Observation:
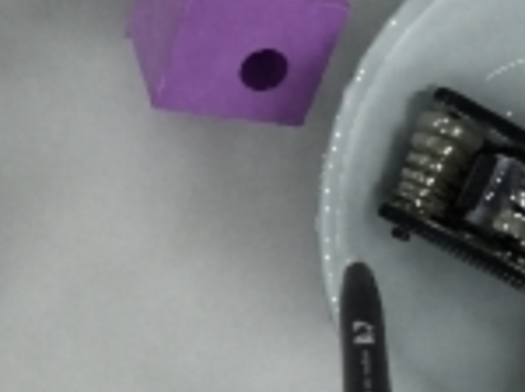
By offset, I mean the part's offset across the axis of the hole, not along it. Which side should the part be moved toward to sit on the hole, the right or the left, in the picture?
left
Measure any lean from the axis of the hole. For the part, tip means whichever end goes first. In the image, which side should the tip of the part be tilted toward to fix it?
Left
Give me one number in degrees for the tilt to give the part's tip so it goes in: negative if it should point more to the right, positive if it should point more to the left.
+9°
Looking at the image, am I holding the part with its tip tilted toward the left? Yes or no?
No
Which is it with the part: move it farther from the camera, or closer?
Move it closer to the camera, 3.7 mm.
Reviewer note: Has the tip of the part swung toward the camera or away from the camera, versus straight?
The tip has swung 22° away from the camera.
